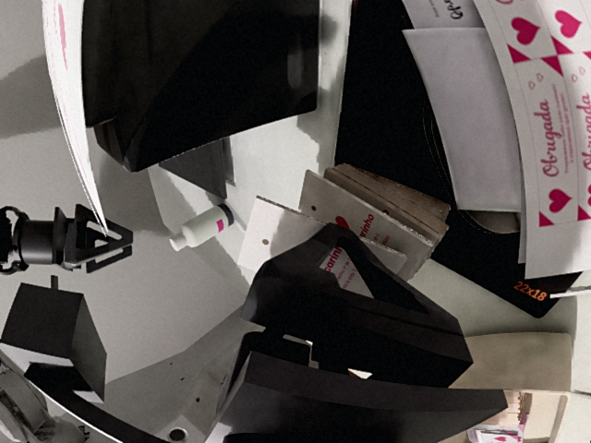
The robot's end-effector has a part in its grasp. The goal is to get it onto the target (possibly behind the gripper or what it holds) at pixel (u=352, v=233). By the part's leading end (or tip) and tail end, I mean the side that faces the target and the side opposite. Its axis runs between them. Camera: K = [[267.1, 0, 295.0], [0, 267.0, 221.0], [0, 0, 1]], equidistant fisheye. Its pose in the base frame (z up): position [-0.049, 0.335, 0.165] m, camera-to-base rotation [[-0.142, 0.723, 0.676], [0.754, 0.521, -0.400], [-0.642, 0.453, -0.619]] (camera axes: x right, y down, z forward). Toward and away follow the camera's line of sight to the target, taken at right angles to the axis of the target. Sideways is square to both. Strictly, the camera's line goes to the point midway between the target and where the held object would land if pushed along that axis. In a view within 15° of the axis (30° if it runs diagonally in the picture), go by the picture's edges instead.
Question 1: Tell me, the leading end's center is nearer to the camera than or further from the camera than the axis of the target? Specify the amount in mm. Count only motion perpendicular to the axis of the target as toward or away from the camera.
3.7 mm further
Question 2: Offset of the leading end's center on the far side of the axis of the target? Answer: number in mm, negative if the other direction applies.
+3.7
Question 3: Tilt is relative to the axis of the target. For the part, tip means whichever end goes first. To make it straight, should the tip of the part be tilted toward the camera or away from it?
The tip should be tilted 21° toward the camera.
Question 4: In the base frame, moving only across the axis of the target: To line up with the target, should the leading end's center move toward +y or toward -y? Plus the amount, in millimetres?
3.7 mm +y
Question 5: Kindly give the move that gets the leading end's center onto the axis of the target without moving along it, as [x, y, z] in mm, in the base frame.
[-2.6, 3.7, 0.0]
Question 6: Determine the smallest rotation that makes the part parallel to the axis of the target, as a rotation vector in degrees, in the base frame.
[27, 13, 0]
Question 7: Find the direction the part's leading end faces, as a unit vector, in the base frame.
[0.21, -0.45, -0.87]
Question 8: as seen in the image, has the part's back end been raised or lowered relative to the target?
it's been lowered.
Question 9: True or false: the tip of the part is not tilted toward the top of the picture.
False
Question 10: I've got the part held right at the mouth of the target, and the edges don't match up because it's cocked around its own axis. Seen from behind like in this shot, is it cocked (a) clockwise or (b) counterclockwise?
a
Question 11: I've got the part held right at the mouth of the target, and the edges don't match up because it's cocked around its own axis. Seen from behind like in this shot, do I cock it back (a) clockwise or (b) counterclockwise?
b
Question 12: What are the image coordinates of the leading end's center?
(318, 259)
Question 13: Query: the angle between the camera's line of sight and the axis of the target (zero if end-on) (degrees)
44
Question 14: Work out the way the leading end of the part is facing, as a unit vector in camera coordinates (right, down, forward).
[0.19, -0.47, 0.86]
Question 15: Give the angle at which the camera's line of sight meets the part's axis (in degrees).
37
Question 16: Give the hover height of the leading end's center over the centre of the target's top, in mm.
31.0
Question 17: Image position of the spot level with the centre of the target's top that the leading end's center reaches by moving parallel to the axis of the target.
(346, 233)
